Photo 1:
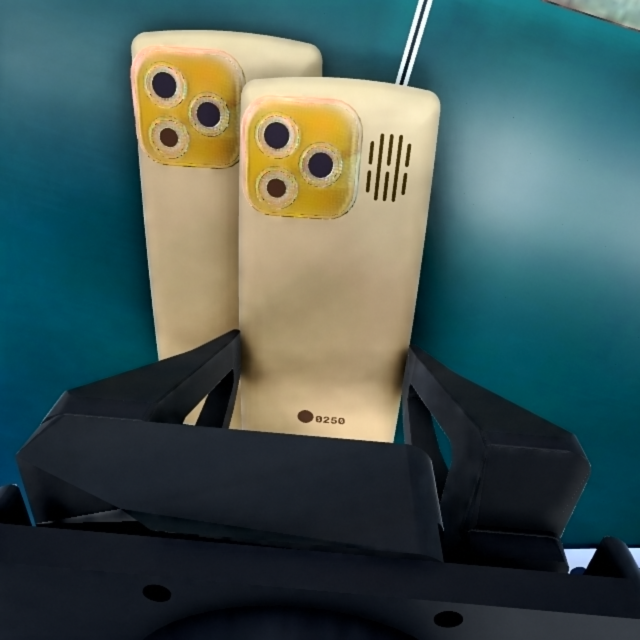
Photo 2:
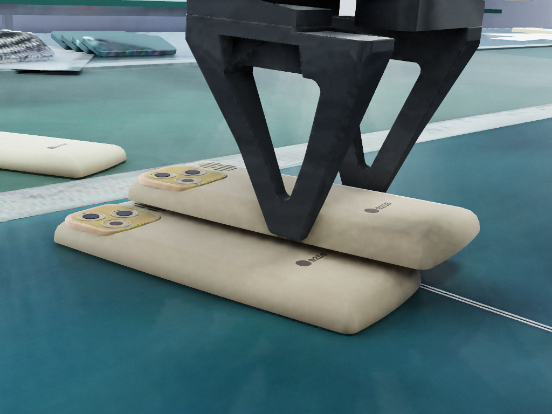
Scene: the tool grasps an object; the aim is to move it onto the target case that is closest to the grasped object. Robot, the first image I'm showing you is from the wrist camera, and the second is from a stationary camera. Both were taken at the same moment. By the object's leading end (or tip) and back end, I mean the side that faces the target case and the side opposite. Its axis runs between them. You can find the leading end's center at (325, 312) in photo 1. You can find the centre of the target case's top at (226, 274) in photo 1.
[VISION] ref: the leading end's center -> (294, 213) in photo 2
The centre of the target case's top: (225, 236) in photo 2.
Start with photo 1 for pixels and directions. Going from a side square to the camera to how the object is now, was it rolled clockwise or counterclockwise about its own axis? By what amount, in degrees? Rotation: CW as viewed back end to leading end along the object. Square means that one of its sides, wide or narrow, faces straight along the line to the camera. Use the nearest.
2° counterclockwise

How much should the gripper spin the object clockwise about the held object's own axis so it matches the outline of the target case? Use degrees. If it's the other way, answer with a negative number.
-1

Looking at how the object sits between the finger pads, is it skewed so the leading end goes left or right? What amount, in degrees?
0°

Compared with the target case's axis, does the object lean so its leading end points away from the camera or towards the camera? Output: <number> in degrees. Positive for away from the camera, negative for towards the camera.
0

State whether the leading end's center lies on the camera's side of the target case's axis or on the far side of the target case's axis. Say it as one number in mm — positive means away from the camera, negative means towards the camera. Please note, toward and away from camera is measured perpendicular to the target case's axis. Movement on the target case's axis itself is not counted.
2.4

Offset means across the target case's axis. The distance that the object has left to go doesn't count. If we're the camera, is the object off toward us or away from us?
away from us

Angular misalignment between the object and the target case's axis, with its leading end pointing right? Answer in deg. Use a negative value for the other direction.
1

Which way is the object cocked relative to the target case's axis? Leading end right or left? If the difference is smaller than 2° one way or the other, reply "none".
none
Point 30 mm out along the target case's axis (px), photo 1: (203, 320)
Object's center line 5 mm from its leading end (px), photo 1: (325, 320)
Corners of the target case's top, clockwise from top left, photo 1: (123, 44), (303, 51), (296, 432), (173, 425)
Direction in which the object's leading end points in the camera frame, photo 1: [0.06, -0.48, 0.88]
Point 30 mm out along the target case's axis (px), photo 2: (227, 156)
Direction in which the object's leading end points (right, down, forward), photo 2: [-0.03, 0.96, 0.28]
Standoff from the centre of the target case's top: 3.4 mm
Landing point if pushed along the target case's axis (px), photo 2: (293, 222)
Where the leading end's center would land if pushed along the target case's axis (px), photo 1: (326, 307)
